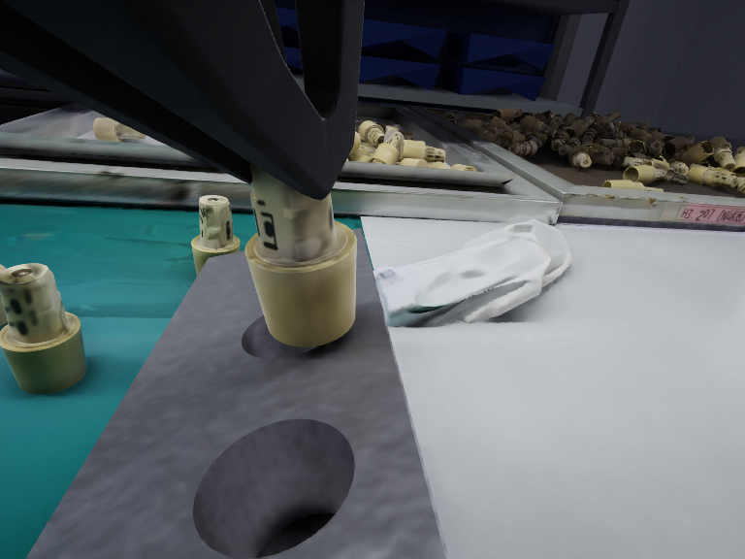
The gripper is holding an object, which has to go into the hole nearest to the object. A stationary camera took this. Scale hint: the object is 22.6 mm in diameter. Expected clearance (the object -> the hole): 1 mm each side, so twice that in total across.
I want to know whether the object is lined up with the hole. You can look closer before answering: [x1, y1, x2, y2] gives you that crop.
[180, 160, 440, 420]
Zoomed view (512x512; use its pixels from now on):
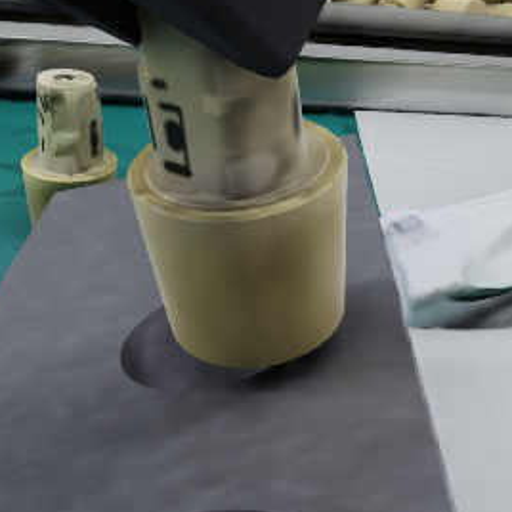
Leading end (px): x=258, y=311
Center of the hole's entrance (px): x=220, y=329
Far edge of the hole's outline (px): x=209, y=285
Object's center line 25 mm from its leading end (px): x=231, y=110
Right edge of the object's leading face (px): x=343, y=293
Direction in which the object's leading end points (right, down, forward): [0.03, 0.84, 0.55]
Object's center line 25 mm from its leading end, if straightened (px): x=203, y=102
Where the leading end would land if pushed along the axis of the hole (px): x=266, y=341
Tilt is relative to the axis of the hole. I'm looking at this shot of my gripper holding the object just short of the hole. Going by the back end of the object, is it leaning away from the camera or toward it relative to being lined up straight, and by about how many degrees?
Toward the camera, 9°
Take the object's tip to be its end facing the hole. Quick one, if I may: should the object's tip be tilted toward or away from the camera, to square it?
Toward
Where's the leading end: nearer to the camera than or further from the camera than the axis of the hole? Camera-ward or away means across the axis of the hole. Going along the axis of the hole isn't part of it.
Nearer
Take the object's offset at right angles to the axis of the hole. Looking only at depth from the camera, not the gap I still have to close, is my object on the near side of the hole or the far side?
It's on the near side.
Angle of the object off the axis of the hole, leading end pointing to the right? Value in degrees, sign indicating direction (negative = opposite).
-5
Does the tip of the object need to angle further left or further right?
Further right
